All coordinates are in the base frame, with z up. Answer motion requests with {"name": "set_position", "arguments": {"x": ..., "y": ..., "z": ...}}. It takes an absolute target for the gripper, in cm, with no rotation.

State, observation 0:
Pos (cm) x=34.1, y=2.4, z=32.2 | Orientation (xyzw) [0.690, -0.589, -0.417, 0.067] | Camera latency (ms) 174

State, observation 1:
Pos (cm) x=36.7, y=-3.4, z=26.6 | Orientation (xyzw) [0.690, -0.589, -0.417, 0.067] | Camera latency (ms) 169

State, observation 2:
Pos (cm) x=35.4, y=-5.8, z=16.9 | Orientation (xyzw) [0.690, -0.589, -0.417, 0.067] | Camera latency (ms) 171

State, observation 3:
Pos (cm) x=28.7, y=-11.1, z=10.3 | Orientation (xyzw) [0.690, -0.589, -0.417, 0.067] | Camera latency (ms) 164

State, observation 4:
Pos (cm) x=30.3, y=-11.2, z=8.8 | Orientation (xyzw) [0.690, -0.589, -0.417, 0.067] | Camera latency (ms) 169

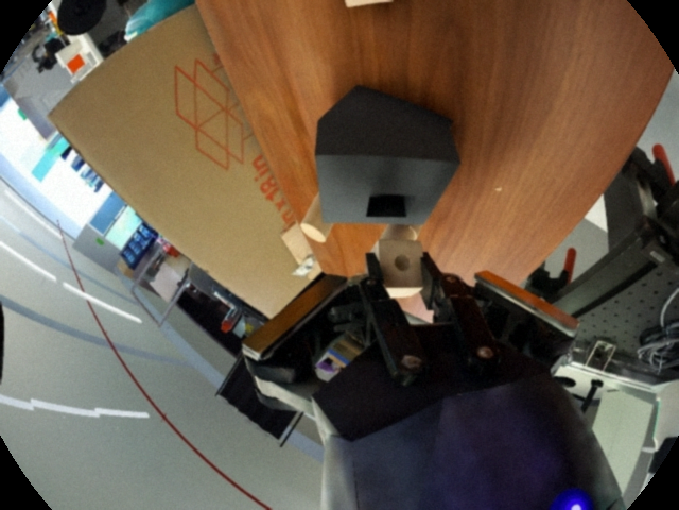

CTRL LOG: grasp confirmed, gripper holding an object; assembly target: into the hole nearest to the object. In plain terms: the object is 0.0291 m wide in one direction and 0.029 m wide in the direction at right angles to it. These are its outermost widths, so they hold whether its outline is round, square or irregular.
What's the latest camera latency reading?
169 ms
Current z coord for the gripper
8.8
